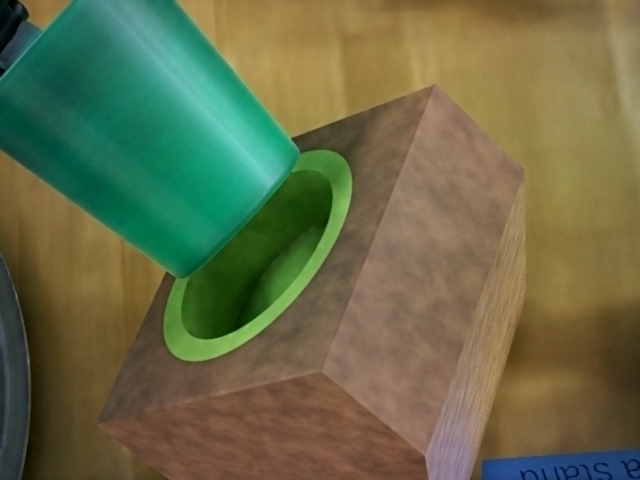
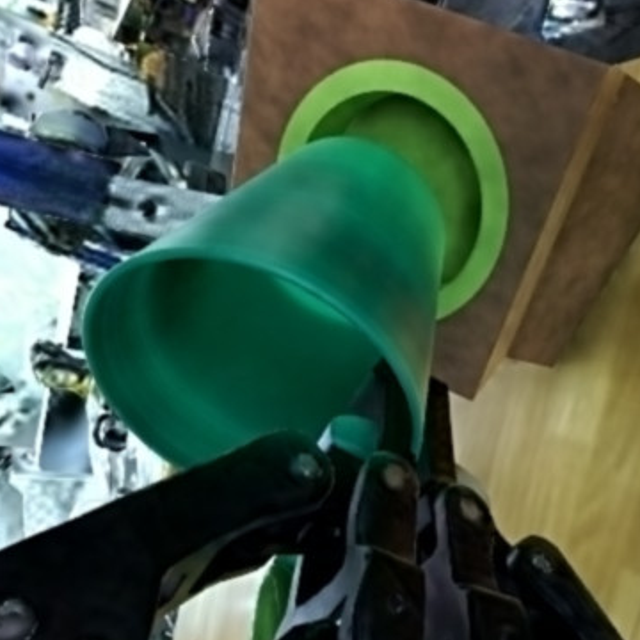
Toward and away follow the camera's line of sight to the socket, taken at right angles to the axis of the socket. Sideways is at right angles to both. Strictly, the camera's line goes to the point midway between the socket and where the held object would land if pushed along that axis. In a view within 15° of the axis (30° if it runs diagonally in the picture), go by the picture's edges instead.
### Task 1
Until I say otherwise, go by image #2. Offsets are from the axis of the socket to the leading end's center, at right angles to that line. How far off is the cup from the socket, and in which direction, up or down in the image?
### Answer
3.4 mm down
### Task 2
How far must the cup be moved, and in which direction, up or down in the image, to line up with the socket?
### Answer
3.4 mm up
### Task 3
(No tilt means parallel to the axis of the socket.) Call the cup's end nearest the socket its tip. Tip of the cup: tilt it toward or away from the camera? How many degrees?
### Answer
Toward, 3°
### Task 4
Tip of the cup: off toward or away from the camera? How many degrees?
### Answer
Away, 3°
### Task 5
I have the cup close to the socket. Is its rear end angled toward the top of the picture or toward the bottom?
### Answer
Bottom
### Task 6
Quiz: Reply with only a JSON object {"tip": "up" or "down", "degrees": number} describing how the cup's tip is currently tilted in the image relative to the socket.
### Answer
{"tip": "up", "degrees": 20}
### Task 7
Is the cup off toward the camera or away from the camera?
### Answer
away from the camera
